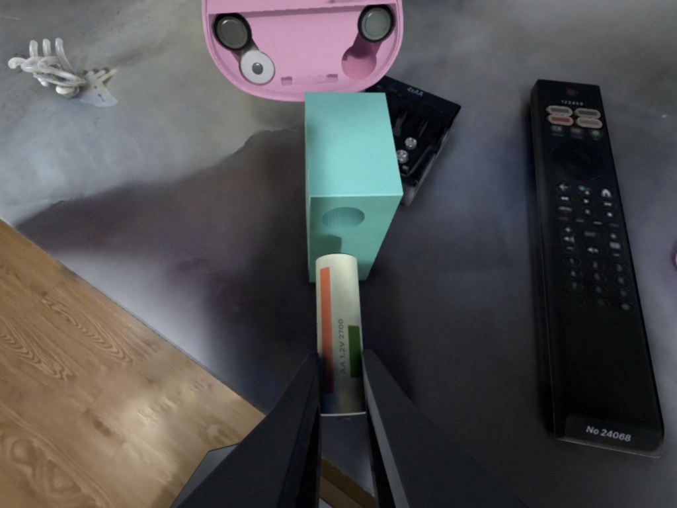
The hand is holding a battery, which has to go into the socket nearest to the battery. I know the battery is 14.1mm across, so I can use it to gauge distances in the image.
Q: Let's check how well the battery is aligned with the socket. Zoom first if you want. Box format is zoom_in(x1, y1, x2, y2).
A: zoom_in(190, 70, 500, 380)
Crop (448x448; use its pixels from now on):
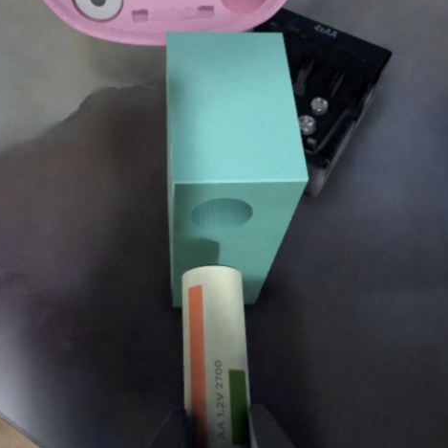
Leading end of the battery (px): [211, 273]
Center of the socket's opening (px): [221, 215]
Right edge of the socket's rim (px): [253, 212]
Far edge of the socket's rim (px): [222, 230]
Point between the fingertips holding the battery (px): [218, 429]
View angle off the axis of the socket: 60 deg
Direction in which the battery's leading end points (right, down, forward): [-0.04, -0.93, 0.37]
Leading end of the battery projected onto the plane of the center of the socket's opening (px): [205, 192]

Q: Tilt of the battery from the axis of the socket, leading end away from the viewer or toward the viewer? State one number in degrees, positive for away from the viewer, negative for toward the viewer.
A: -3

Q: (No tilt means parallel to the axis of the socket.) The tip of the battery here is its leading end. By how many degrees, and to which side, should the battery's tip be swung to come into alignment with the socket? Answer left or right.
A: 2 degrees, left

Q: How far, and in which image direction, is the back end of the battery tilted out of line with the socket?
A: 2° to the left

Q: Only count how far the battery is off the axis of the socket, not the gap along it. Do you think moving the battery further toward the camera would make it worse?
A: Yes
